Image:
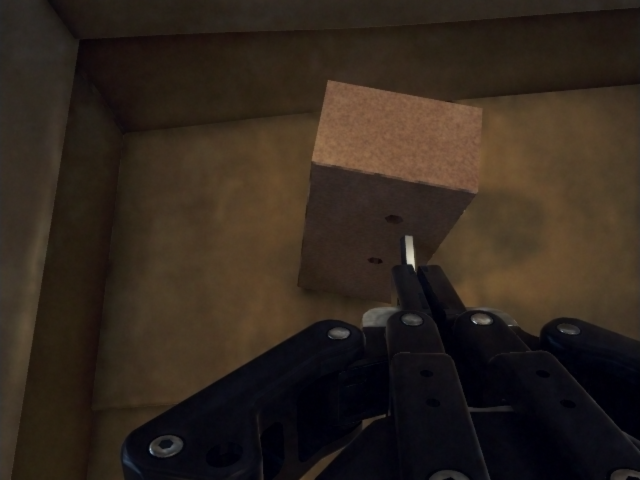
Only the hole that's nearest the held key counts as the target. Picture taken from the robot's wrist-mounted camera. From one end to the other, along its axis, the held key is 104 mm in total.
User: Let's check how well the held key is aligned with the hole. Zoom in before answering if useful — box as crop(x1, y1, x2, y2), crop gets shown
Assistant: crop(340, 200, 440, 300)
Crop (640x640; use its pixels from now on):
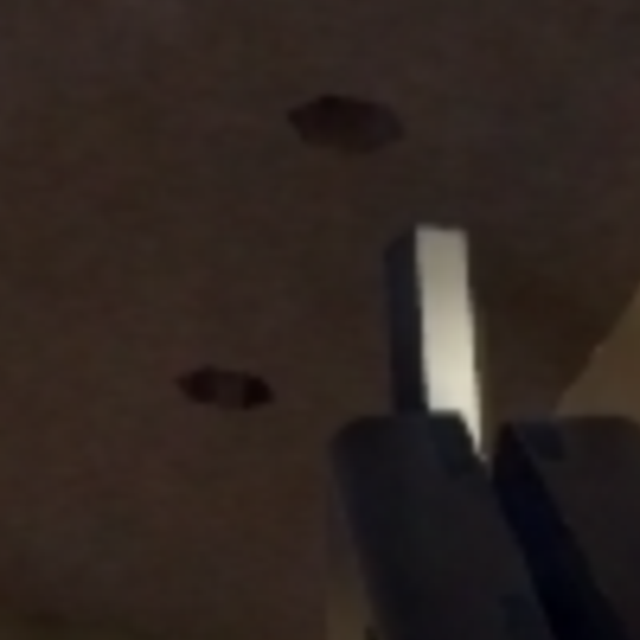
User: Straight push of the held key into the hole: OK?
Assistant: Not yet. Swing the held key's tail end 7.9 deg left and 12.0 deg away from the camera, pivoting on its leading end. Shift the held key 5 mm left and 6 mm toward the camera. Then slide it straight in.
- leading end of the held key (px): (431, 249)
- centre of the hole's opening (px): (346, 124)
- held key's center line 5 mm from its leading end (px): (436, 321)
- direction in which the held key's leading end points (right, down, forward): [0.04, -0.80, 0.60]
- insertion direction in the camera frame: [0.16, -0.90, 0.41]
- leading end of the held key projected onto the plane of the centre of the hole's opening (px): (438, 180)
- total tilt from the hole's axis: 14.3 deg
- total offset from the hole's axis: 8 mm
